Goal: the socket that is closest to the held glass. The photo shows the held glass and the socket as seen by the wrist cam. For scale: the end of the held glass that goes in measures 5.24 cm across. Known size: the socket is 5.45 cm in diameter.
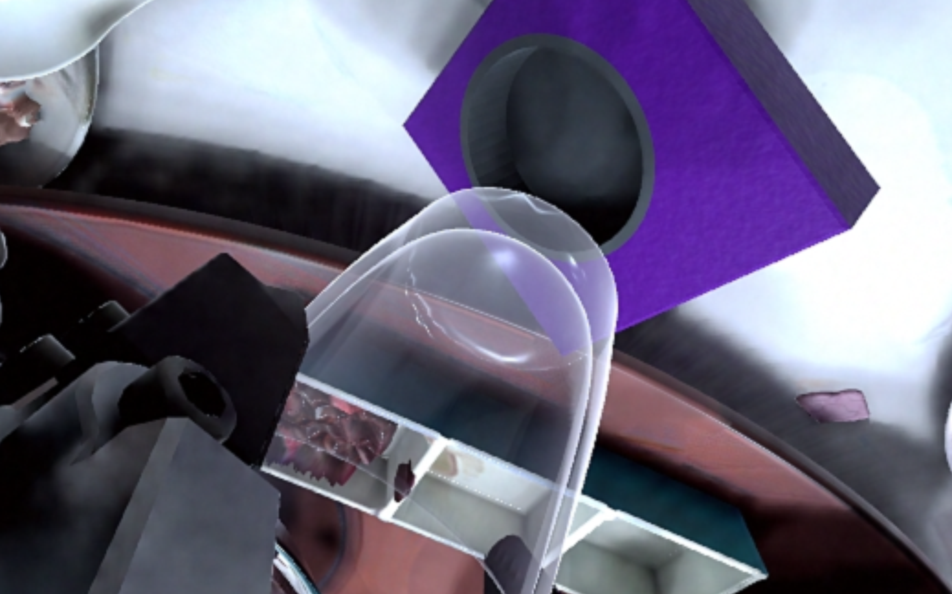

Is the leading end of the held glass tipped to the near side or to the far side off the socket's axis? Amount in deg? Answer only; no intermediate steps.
14 degrees to the far side
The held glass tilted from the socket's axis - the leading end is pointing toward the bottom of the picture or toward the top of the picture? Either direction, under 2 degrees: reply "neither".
up
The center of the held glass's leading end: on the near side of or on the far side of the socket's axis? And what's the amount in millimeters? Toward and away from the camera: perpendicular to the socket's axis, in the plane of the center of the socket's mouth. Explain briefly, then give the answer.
Leading end at [505, 287], socket at [546, 156]
Gap along the axis ≈ 38.3 mm
Pushed straight in, it lands at [597, 222]
Its miss has a component of 10.0 px to the near side
Scale that way ≈ 3.07 px/mm
Offset = 10.0 / 3.07 = 3.3 mm
Final answer: 3.3 mm to the near side
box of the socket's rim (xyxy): [467, 47, 642, 251]
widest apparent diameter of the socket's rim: 213 px
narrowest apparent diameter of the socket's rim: 166 px
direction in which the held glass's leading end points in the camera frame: [0.38, -0.53, 0.76]
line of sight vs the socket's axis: 40 degrees
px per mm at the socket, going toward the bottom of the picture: 3.8
